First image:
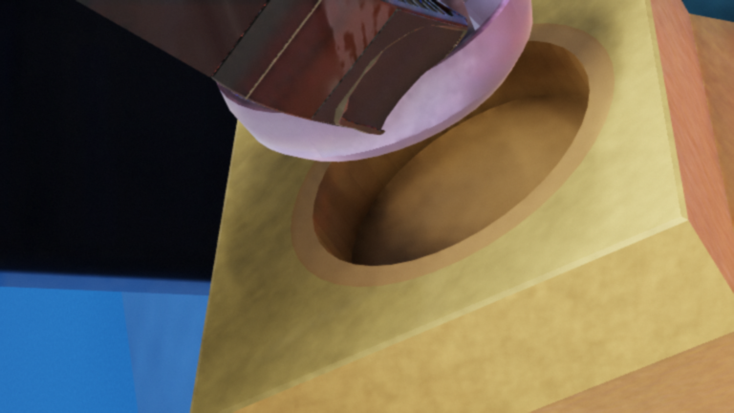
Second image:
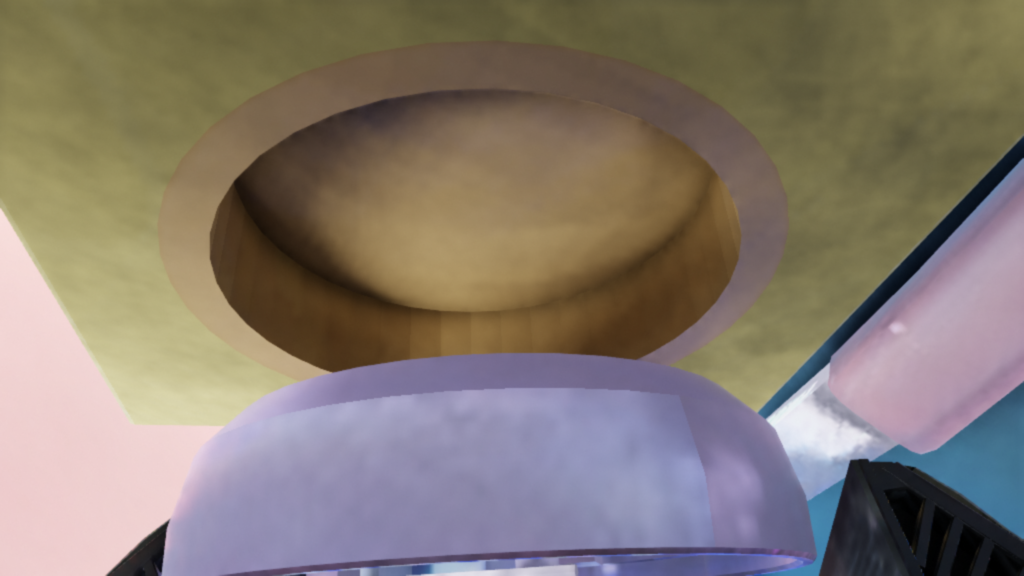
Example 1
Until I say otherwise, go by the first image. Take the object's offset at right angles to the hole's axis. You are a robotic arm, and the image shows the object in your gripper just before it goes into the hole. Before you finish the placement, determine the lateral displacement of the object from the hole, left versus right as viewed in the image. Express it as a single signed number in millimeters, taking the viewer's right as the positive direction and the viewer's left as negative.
-1 mm
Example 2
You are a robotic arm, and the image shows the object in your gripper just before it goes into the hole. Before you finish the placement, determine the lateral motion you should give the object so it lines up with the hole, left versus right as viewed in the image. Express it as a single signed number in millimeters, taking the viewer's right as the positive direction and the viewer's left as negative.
+1 mm
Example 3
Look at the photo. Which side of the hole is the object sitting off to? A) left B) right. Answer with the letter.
A
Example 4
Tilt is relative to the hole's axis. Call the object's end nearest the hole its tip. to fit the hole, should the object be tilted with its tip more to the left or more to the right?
right
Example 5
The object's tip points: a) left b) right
a
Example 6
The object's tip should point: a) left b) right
b
